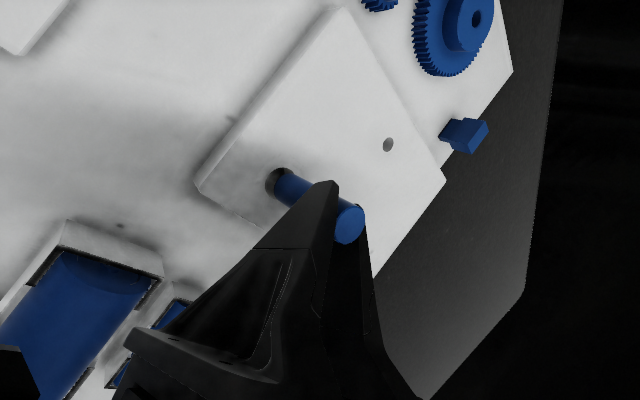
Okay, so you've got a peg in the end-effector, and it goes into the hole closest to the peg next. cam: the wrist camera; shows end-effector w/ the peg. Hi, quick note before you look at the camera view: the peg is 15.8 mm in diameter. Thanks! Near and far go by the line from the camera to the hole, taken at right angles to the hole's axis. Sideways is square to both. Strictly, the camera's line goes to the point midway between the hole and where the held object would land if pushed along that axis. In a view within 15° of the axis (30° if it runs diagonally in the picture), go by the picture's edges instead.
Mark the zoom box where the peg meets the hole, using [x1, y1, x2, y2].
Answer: [220, 110, 370, 260]
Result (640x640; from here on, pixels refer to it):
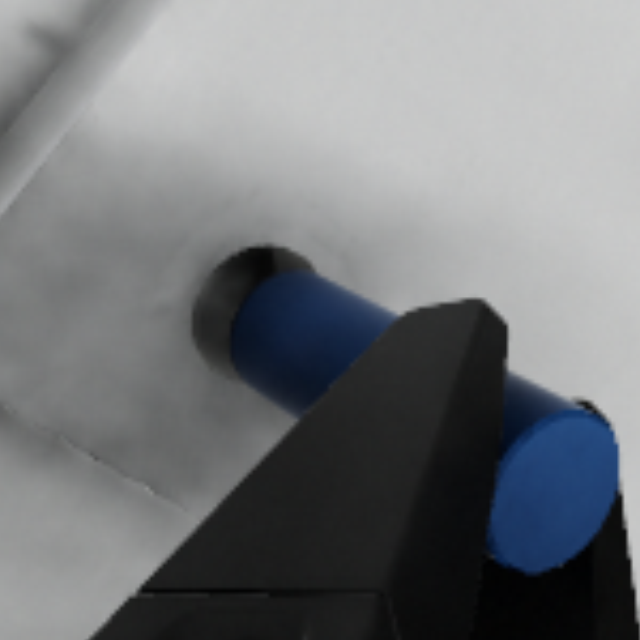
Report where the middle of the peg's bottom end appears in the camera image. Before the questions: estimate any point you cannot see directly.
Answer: (287, 332)
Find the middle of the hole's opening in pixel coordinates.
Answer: (260, 315)
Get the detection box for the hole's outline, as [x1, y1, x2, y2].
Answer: [192, 246, 324, 381]
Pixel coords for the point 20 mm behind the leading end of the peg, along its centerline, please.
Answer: (378, 386)
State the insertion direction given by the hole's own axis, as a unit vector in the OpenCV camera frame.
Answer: [-0.53, -0.38, 0.76]
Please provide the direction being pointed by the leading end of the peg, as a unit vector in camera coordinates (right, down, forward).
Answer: [-0.57, -0.32, 0.75]
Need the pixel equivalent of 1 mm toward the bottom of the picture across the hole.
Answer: 8.4
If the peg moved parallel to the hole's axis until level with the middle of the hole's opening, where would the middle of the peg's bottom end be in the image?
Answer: (280, 327)
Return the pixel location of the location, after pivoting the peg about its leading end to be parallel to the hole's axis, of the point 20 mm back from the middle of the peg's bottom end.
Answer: (369, 396)
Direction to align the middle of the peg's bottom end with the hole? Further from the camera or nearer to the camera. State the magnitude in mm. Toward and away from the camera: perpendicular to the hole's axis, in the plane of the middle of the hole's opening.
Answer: 3 mm nearer
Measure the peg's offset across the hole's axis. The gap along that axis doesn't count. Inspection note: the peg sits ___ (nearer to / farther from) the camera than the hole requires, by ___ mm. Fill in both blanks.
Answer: Farther from, 3 mm
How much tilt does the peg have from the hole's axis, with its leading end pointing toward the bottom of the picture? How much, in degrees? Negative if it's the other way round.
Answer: +4
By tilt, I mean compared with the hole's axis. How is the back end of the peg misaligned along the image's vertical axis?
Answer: Tilted up
